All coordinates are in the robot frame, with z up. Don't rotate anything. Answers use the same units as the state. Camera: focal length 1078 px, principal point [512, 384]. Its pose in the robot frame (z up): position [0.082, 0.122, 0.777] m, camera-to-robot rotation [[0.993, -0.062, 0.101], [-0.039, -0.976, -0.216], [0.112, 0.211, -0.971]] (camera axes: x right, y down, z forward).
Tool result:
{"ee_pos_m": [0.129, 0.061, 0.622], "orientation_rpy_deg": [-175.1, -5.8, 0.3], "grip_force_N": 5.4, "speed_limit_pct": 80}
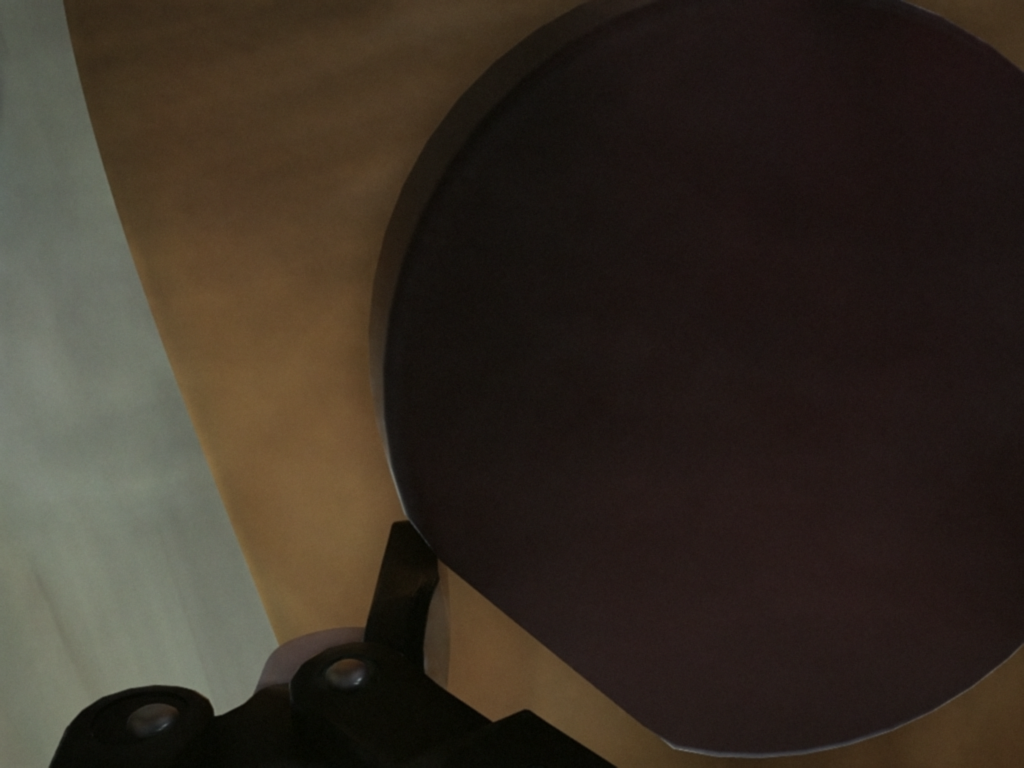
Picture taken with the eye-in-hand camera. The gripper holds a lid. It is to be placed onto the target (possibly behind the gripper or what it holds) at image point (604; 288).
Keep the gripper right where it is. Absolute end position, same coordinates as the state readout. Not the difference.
[0.129, 0.061, 0.622]

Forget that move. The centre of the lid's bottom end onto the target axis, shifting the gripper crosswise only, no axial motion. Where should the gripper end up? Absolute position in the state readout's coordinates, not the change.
[0.120, 0.068, 0.622]

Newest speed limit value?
80%
